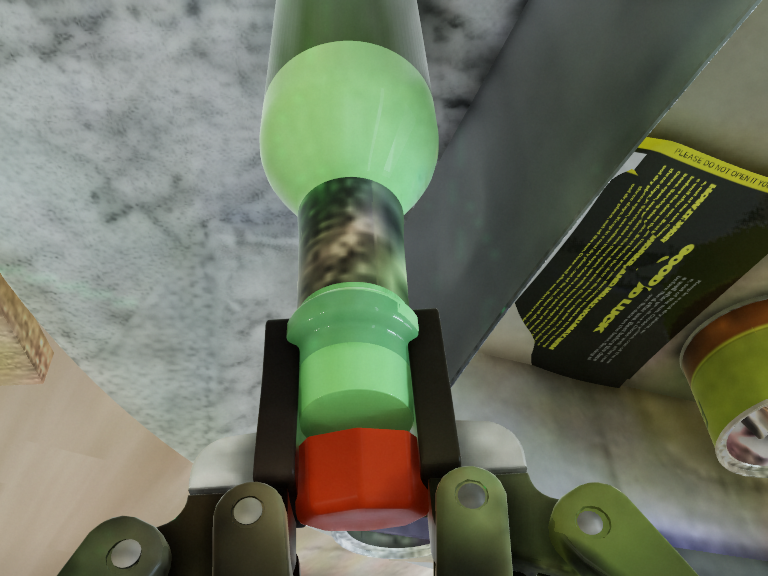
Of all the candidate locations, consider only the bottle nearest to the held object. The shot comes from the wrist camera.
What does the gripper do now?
Swing the held object's rear end 16° towards the camera, pivoting on its leading end. Move the held object 1 mm left and 2 mm towards the camera. Then push it straight on.
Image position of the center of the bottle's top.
x=356, y=423
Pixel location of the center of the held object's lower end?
x=359, y=446
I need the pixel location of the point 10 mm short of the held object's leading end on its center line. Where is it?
x=362, y=500
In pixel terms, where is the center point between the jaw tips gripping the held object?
x=355, y=343
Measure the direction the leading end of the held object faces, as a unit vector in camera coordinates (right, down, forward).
[-0.07, -0.88, 0.47]
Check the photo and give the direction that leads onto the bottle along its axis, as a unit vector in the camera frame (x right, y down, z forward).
[-0.04, -0.72, 0.69]
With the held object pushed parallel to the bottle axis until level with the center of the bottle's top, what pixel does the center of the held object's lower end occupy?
x=359, y=430
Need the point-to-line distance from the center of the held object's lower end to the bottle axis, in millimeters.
2
